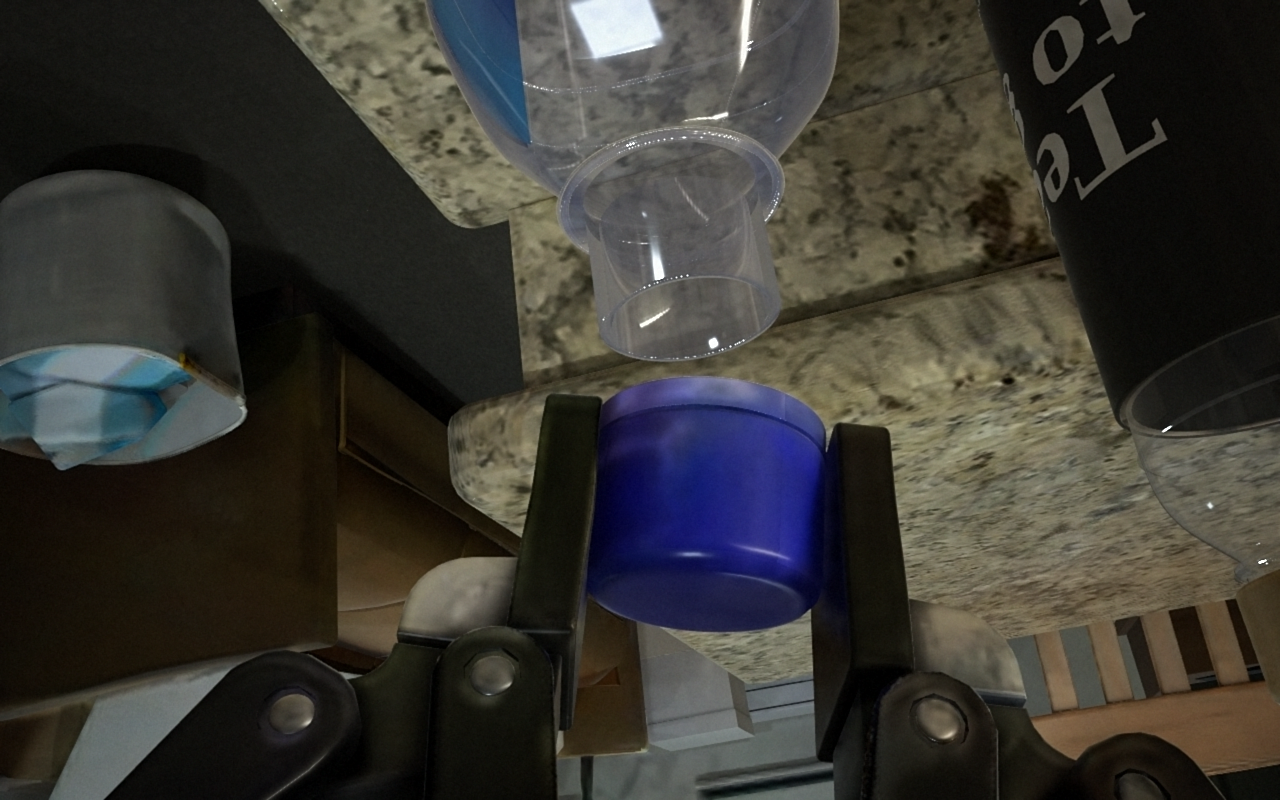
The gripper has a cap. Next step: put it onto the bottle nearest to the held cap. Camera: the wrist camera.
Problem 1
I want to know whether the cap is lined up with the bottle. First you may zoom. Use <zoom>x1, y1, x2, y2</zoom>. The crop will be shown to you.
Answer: <zoom>390, 210, 930, 750</zoom>
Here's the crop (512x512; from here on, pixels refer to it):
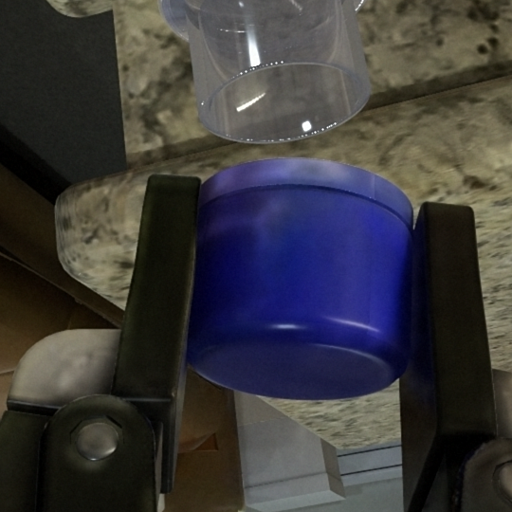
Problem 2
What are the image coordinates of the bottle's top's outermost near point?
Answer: (277, 59)
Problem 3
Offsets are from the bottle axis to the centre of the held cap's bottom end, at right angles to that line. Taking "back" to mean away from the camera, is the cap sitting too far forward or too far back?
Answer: too far back
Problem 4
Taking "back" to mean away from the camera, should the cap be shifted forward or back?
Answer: forward
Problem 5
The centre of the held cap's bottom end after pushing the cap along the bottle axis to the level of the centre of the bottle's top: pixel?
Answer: (285, 109)
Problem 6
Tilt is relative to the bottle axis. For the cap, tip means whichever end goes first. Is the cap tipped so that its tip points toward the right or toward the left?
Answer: Its tip points toward the right.
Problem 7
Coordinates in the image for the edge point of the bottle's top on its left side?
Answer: (198, 118)
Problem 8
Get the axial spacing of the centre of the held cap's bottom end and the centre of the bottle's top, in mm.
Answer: 16.2
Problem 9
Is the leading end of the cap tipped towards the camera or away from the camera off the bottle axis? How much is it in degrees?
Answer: 5° away
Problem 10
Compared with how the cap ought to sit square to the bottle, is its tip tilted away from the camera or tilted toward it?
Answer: Away from the camera
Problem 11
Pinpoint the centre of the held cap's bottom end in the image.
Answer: (302, 210)
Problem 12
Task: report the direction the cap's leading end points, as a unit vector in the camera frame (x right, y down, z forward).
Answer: [0.08, -0.88, 0.47]
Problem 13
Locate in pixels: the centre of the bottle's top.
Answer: (284, 103)
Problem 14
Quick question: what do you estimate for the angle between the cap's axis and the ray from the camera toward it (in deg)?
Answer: 63
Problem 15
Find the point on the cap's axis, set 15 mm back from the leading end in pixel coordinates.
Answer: (296, 311)
